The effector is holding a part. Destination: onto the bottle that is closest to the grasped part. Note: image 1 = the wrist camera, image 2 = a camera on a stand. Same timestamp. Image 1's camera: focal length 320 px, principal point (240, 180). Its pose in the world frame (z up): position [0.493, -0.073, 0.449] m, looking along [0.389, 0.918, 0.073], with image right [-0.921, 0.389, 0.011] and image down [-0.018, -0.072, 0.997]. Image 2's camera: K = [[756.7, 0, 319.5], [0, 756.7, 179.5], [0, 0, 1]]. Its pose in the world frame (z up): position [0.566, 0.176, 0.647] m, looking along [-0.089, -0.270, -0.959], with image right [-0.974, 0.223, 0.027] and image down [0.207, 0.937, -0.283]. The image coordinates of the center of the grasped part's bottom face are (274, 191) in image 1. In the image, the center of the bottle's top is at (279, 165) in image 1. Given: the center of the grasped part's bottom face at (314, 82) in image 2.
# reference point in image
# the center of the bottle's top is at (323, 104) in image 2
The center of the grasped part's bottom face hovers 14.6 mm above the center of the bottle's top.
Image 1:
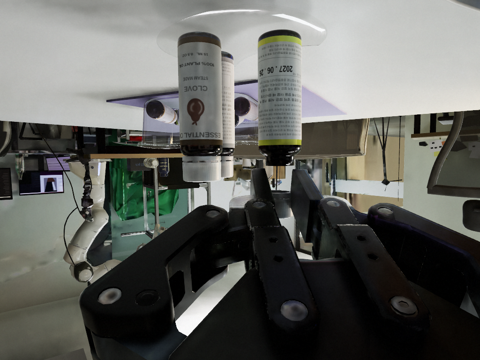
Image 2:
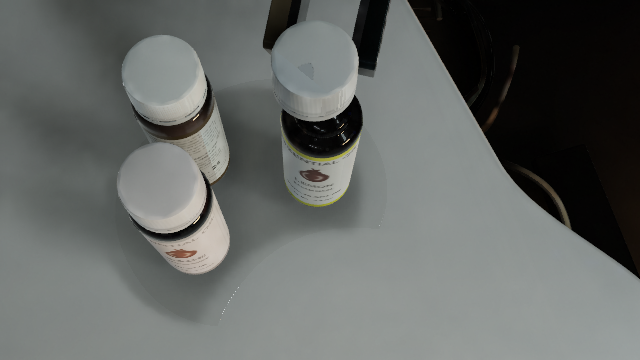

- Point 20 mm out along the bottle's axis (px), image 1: (279, 201)
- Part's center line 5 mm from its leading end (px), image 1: (274, 200)
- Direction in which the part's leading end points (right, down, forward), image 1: [0.01, -1.00, -0.05]
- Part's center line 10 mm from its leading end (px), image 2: (314, 65)
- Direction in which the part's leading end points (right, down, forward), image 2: [-0.02, 0.31, 0.95]
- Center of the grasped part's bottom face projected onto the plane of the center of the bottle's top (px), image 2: (313, 104)
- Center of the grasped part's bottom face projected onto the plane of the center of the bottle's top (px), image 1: (274, 165)

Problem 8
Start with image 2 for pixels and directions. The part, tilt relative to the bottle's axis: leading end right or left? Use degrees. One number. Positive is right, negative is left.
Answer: +1

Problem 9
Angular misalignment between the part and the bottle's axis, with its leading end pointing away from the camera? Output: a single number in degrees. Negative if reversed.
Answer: -2

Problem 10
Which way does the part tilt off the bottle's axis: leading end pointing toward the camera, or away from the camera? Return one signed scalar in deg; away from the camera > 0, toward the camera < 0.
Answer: -2

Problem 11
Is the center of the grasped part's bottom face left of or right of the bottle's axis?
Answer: Left

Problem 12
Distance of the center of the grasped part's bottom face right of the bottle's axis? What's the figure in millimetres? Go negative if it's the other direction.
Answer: -3
